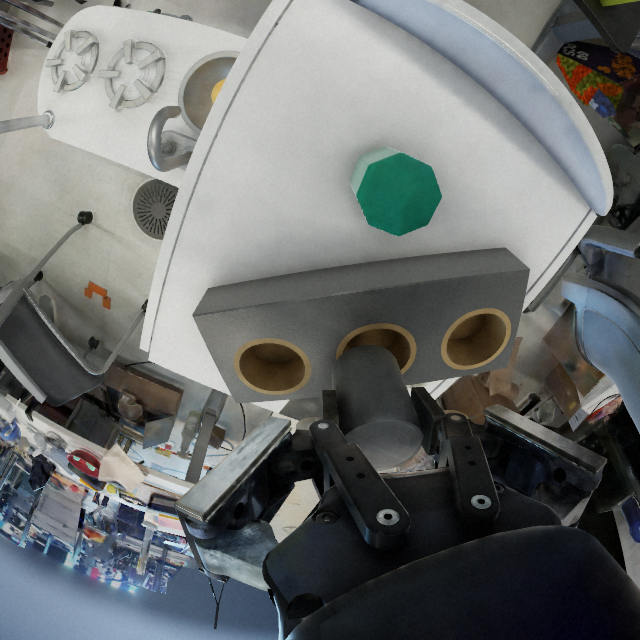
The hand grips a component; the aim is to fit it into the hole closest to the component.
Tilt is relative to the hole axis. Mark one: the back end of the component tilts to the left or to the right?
right

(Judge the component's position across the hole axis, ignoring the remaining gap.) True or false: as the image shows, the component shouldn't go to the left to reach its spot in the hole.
True

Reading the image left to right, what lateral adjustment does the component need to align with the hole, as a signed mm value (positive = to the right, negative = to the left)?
+8.9 mm

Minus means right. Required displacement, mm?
-8.9 mm

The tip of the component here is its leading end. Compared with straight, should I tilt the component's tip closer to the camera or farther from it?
Closer to the camera.

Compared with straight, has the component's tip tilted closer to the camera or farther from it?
Farther from the camera.

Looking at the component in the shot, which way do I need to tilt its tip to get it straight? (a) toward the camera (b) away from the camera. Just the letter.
a

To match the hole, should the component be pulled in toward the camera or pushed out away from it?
Pulled in
